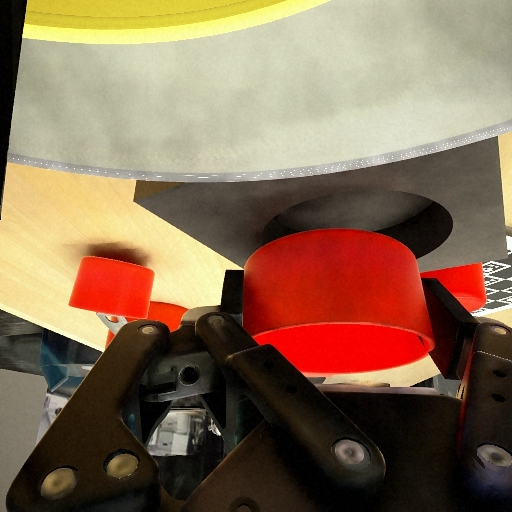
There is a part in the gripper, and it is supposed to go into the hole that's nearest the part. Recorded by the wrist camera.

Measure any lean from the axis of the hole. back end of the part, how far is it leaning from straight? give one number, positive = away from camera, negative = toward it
-4°

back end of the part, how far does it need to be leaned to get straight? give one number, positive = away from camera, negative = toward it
+4°

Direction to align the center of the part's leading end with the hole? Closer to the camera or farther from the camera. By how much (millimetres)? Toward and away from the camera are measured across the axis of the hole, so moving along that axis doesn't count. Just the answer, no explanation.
3.2 mm closer

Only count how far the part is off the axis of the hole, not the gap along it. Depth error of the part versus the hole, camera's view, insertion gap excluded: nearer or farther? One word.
farther

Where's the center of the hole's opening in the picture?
(352, 240)

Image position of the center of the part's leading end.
(327, 269)

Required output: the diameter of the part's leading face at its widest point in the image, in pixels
169

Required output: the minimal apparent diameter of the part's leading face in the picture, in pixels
74

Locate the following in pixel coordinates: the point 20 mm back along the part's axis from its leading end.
(329, 314)

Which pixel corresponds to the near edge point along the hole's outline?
(352, 190)

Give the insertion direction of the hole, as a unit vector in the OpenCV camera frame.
[0.02, -0.92, 0.40]

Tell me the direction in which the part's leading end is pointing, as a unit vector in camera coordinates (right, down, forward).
[0.03, -0.88, 0.47]

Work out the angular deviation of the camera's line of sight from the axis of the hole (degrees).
65

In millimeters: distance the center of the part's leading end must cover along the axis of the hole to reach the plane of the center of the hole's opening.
11.2 mm

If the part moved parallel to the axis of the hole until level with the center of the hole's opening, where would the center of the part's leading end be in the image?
(325, 245)
